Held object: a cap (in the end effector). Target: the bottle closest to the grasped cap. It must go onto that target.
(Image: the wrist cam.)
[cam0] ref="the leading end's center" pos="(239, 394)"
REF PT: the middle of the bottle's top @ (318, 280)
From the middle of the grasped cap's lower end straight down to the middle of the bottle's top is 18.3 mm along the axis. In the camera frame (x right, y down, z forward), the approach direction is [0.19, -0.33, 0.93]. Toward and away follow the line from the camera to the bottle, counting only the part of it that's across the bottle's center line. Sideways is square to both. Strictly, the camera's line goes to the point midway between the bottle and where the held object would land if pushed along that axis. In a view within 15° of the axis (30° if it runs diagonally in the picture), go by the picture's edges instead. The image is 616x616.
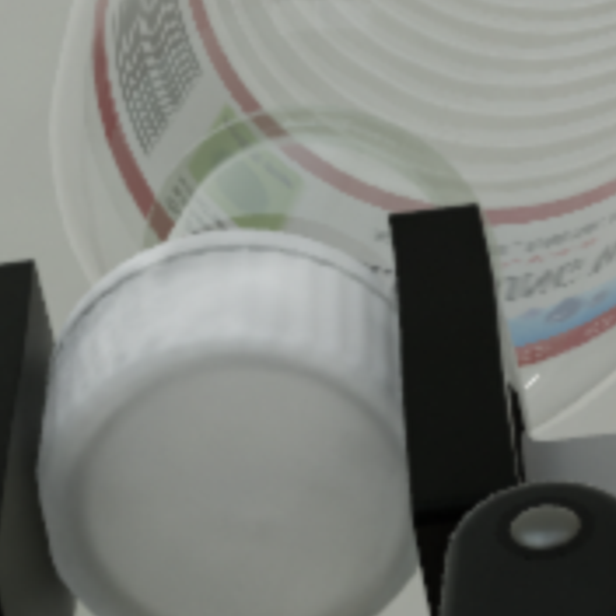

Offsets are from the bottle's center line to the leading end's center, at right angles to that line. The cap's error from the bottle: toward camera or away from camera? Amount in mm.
Away from camera, 1 mm.

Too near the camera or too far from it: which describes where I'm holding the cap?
Too far from it.

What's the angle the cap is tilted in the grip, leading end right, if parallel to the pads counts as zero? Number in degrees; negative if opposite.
+0.3

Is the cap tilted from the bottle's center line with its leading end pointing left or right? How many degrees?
12.7° left

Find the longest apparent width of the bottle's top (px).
367

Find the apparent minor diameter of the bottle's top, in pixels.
322

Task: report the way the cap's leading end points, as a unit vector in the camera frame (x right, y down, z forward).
[-0.02, -0.38, 0.92]

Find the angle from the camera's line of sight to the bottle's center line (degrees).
29.1

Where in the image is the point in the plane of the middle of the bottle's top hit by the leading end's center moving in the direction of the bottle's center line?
(291, 284)
